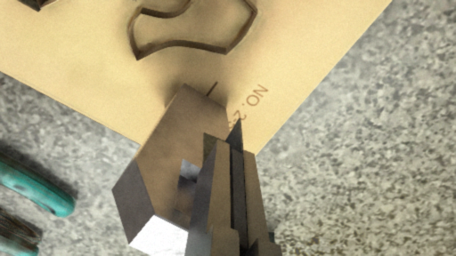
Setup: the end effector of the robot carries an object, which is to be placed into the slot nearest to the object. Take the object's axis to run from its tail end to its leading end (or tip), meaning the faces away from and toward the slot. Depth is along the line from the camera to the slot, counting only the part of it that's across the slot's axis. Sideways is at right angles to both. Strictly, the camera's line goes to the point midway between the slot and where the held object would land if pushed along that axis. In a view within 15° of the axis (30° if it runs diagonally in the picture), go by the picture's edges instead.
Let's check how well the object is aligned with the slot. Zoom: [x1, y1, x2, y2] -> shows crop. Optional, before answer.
[120, 70, 280, 230]
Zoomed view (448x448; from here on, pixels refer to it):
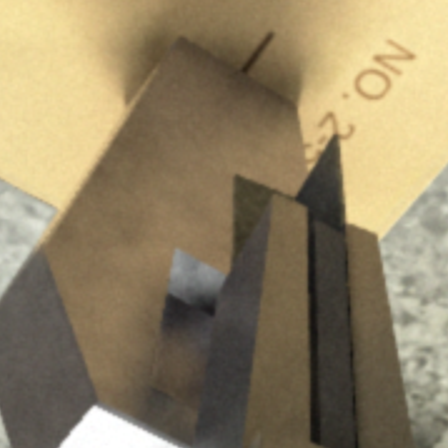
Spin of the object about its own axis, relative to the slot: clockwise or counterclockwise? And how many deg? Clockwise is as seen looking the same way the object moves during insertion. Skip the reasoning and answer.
Counterclockwise, 2°
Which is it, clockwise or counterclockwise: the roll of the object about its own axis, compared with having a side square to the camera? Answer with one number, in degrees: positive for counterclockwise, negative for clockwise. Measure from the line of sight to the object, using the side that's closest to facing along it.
18
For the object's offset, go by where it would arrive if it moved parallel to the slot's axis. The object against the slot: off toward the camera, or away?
away
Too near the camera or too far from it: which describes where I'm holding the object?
Too far from it.
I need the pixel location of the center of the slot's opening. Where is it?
(201, 332)
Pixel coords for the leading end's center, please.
(266, 246)
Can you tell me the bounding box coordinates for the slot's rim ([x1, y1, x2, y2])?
[149, 247, 246, 426]
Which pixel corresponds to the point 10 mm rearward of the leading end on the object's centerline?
(302, 185)
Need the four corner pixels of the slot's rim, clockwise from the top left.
(175, 247), (246, 285), (230, 426), (149, 385)
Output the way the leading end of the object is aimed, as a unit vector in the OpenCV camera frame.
[-0.45, 0.76, 0.47]
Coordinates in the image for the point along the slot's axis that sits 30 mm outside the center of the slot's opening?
(340, 170)
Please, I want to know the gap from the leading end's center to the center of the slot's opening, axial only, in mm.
11.5 mm
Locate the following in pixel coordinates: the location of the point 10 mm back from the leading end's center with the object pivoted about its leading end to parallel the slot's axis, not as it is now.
(311, 192)
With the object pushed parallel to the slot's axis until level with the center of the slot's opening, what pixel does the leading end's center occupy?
(216, 303)
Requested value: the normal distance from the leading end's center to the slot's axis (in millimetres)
6.9 mm
